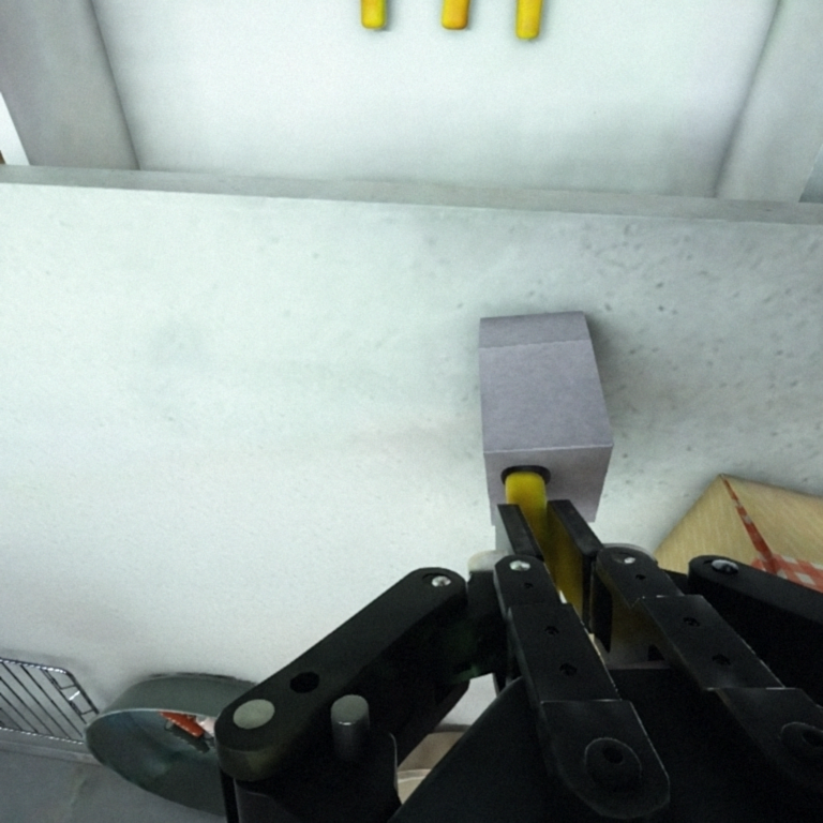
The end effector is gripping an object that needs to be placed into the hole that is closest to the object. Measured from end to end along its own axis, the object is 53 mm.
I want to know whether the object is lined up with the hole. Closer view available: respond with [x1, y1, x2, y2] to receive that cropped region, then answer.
[450, 400, 570, 520]
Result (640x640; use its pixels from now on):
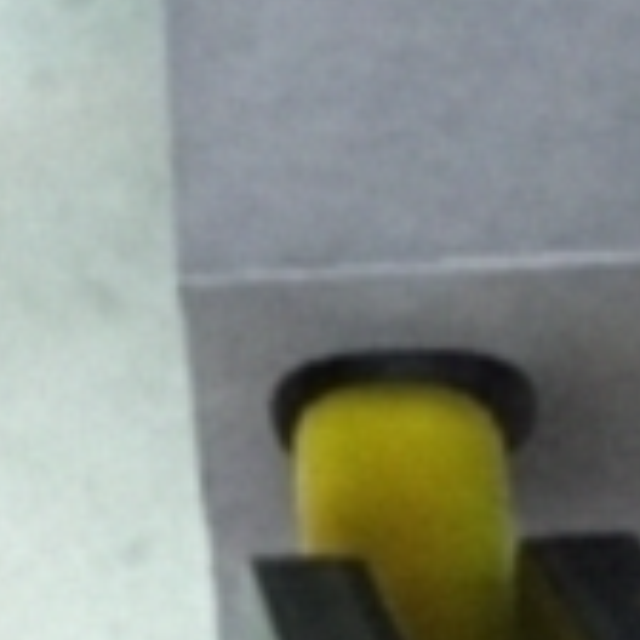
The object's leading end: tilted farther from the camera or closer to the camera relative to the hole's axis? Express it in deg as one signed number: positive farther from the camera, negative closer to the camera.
-8
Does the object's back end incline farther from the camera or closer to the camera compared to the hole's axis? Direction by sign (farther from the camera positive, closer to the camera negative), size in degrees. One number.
8
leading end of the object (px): (394, 405)
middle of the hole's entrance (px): (402, 415)
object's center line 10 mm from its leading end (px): (409, 559)
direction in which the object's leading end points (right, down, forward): [0.01, -0.88, 0.48]
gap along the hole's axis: 0 mm
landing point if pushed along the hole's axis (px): (393, 399)
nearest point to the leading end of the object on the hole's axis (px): (402, 421)
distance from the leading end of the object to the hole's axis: 2 mm
